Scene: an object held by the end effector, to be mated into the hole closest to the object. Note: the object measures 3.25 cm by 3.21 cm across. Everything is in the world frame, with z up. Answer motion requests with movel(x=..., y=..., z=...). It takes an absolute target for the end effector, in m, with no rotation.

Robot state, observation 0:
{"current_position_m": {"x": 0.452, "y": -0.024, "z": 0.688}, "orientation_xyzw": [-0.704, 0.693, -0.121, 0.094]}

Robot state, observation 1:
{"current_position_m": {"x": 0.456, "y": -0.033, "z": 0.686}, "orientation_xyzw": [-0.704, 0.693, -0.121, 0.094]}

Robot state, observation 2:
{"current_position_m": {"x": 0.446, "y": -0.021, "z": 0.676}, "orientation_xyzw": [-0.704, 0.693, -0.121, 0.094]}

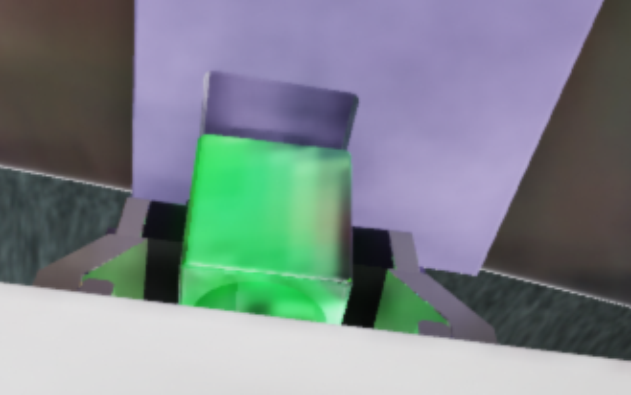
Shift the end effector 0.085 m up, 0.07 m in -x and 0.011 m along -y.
movel(x=0.376, y=-0.032, z=0.761)

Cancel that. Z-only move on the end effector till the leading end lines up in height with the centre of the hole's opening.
movel(x=0.446, y=-0.021, z=0.663)
